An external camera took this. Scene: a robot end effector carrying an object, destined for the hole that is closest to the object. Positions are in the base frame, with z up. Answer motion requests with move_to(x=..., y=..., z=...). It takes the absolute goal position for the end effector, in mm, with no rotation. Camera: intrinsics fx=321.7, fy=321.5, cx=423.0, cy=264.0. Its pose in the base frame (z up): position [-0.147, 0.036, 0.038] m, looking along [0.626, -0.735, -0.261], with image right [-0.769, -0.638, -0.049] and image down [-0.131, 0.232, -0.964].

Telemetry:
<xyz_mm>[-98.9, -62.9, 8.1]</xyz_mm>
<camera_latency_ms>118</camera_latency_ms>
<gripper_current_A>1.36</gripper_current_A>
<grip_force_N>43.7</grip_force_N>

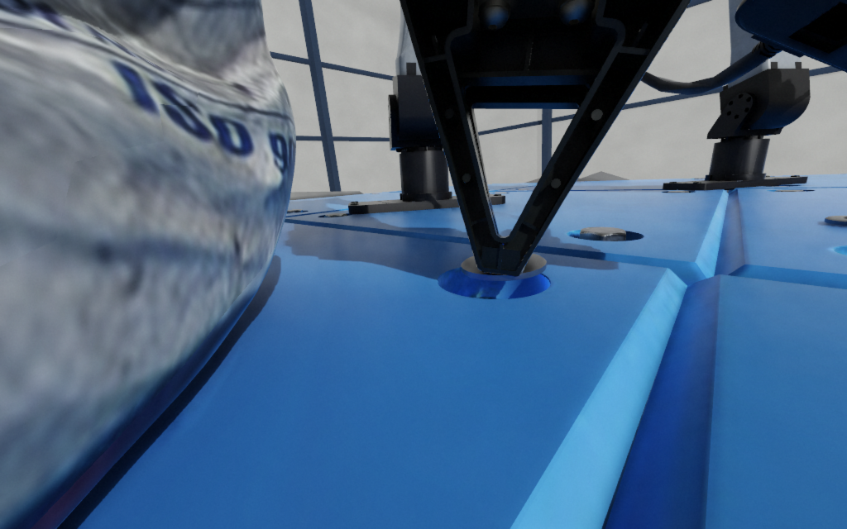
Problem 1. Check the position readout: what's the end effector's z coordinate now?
8.1
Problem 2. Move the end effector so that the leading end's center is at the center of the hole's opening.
move_to(x=-96.0, y=-60.6, z=3.9)
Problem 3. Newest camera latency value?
118 ms
